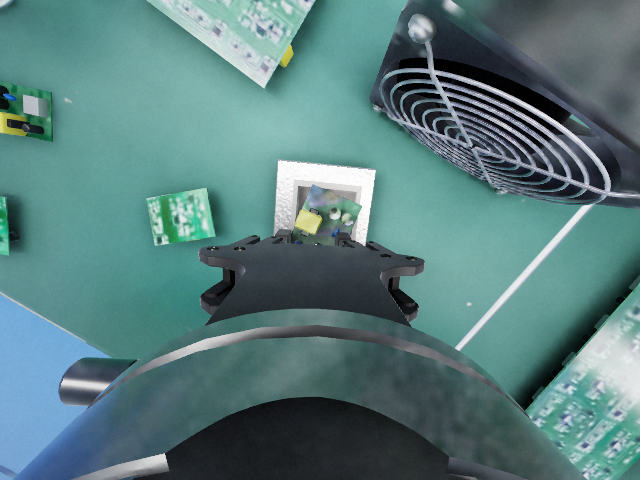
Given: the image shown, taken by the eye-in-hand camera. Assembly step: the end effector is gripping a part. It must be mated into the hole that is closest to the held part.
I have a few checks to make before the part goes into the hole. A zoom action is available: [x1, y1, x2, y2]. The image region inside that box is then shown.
[260, 130, 420, 290]
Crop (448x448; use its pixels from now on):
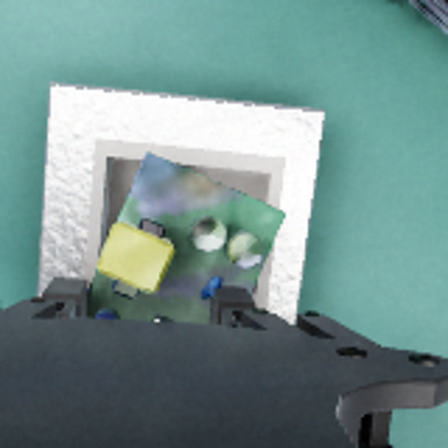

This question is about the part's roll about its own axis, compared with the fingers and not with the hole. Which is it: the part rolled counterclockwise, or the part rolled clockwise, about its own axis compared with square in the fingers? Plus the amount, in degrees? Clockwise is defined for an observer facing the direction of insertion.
Clockwise, 20°

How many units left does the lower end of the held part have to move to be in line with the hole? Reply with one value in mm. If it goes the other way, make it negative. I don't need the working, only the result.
0.2

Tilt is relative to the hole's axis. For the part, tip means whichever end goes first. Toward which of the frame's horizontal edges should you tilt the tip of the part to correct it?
Toward the top edge

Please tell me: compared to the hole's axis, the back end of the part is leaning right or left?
Right

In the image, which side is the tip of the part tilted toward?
Left

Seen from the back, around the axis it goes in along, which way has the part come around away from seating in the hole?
Clockwise
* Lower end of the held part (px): [176, 275]
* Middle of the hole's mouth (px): [177, 270]
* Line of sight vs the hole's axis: 11°
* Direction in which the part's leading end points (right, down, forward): [-0.02, -0.12, 0.99]

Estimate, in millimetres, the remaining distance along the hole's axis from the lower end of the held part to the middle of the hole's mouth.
Unclear when looking along the axis: about 0 to 19 mm. A side view would settle it.
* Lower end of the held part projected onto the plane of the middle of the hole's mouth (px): [178, 270]
